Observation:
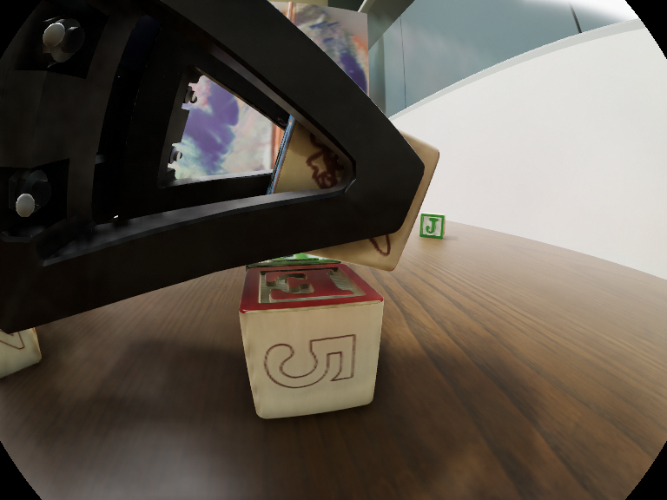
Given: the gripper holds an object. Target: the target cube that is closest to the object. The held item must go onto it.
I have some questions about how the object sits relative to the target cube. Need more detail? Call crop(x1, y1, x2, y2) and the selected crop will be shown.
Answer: crop(130, 60, 450, 380)
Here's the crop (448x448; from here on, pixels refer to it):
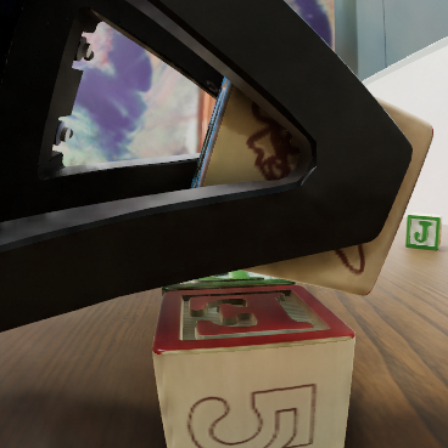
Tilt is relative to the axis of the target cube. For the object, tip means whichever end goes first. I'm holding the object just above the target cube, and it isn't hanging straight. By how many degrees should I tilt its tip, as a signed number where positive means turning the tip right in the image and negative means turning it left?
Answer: 17°
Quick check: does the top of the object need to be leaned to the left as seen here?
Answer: Yes.
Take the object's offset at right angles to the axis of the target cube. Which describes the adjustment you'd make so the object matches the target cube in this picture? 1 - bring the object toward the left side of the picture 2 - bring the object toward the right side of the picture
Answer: 1
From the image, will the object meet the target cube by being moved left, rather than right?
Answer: Yes
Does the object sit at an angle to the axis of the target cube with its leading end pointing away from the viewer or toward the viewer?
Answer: away
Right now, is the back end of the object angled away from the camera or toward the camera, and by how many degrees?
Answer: Toward the camera, 9 degrees
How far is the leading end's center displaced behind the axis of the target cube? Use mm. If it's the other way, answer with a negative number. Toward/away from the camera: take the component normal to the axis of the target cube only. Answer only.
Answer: 5
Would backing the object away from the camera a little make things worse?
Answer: Yes
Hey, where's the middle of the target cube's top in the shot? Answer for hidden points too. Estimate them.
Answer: (244, 309)
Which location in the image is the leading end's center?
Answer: (264, 247)
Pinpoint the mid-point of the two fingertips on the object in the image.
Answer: (345, 174)
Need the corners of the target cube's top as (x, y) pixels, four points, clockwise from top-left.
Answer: (162, 289), (302, 282), (363, 335), (148, 352)
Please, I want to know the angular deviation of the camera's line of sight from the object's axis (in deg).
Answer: 73°
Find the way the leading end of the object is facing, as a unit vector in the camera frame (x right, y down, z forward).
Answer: [-0.31, 0.89, 0.32]
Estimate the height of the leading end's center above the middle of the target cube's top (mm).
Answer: 10 mm
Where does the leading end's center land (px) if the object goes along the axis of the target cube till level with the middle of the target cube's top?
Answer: (263, 300)
